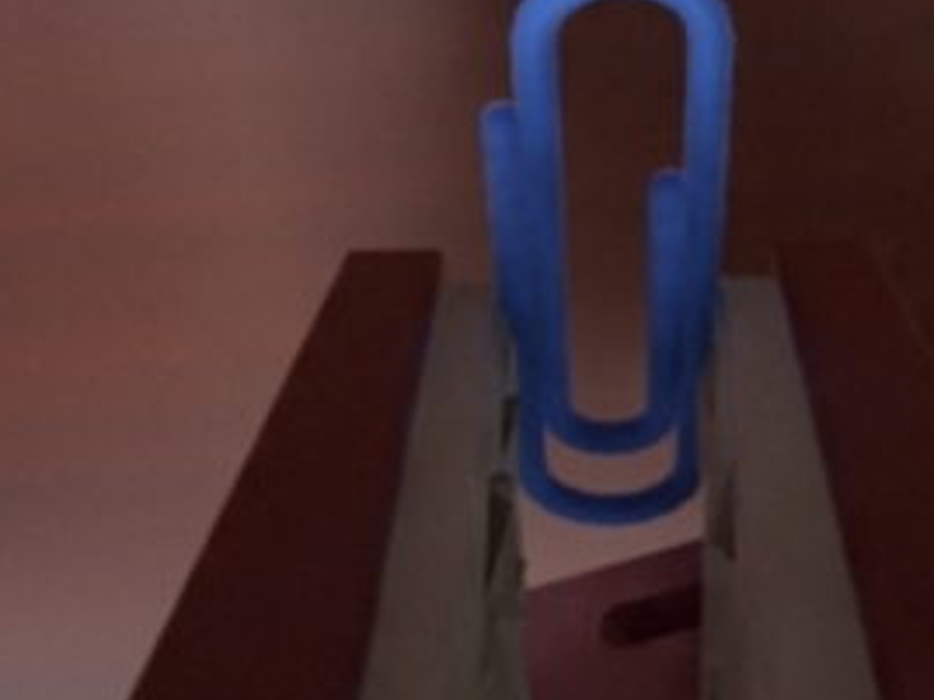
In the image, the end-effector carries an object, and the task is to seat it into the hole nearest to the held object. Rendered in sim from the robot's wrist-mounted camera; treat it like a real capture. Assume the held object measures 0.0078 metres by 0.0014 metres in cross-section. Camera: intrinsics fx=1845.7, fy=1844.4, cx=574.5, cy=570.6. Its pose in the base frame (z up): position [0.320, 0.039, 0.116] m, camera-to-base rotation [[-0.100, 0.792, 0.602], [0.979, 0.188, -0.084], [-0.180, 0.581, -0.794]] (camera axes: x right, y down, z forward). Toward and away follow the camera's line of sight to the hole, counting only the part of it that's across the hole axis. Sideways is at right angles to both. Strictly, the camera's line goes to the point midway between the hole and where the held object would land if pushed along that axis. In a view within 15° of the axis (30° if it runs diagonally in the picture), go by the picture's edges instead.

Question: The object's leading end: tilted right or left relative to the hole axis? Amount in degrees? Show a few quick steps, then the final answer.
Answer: Leading end at [611, 520]
20 mm back along its center line: [605, 161]
If it were straight, that would be at [340, 199]
The difference has a component of 223.7 px right
At about 30.59 px/mm, that's 223.7 / 30.59 = 7.3 mm
Its rear end leans asin(7.3 / 20) = 21° that way, so its leading end points left
Answer: 21° left
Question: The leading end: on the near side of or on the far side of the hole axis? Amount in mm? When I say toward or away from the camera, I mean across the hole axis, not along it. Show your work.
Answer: Leading end at [611, 520], hole at [687, 607]
Gap along the axis ≈ 7.0 mm
Pushed straight in, it lands at [683, 605]
Its miss has a component of 4.1 px to the far side
Scale that way ≈ 17.21 px/mm
Offset = 4.1 / 17.21 = 0.2 mm
Answer: 0.2 mm to the far side
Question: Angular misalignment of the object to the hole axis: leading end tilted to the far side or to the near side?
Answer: far side
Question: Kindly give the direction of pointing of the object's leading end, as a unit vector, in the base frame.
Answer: [0.94, 0.06, -0.34]
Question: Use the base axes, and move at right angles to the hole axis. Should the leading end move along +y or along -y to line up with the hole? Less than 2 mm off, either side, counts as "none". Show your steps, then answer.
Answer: Move right ≈ 0.1 mm, along [-0.61, 0.63, -0.48]
Move to the far side ≈ -0.2 mm, along [0.02, -0.60, -0.80]
y: 0.1 × 0.63 + -0.2 × -0.6 = 0.2 mm
Answer: none
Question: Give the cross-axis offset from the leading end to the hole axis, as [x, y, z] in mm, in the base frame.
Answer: [-0.1, 0.2, 0.1]
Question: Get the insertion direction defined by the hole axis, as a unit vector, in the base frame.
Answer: [0.79, 0.49, -0.35]
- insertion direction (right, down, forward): [0.47, 0.52, 0.72]
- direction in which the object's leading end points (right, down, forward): [0.03, 0.56, 0.83]
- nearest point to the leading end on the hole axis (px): [616, 522]
